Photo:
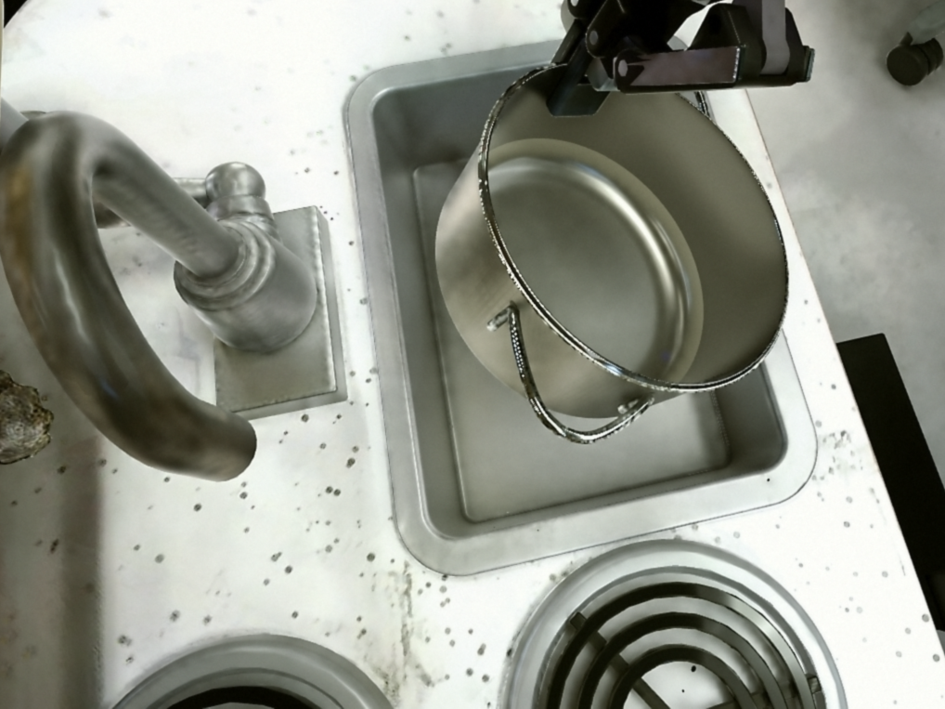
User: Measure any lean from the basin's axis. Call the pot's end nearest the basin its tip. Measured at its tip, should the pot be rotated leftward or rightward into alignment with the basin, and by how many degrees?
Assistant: Rightward, 28°
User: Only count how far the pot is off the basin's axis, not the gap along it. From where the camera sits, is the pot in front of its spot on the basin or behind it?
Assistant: in front
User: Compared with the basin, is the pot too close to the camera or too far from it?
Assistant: Too close
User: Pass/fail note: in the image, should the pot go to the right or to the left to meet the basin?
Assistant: To the left
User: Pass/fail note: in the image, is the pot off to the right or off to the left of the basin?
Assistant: Off to the right
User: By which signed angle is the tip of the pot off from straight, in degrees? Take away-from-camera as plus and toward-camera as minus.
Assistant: -8°
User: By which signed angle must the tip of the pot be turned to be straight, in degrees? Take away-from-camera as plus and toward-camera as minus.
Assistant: +8°
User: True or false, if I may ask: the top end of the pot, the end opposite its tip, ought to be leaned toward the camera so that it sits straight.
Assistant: True
